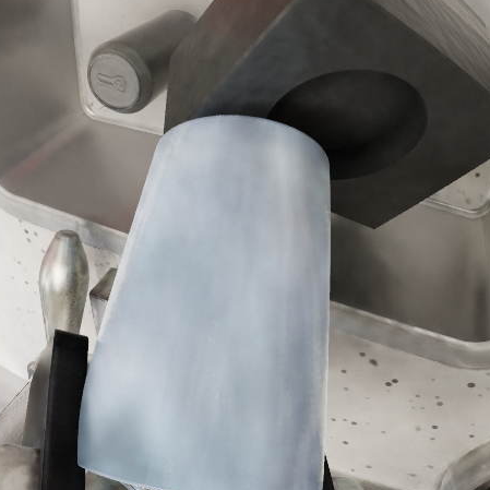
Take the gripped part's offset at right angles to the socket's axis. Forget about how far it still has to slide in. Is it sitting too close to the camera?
Yes

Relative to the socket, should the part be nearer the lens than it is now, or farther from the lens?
Farther

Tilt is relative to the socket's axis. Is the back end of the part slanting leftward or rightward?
It slants leftward.

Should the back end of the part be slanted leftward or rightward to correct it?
It should be slanted rightward.

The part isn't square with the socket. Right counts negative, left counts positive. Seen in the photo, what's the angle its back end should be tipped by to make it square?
-8°

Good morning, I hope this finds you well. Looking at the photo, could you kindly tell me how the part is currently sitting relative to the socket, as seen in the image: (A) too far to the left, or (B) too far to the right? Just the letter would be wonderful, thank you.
A

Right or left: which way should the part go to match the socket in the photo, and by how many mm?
Right, 24.6 mm

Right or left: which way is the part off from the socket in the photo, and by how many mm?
Left, 24.6 mm

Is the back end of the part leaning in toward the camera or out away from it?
away

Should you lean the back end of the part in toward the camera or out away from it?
toward

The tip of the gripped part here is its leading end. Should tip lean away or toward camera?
away
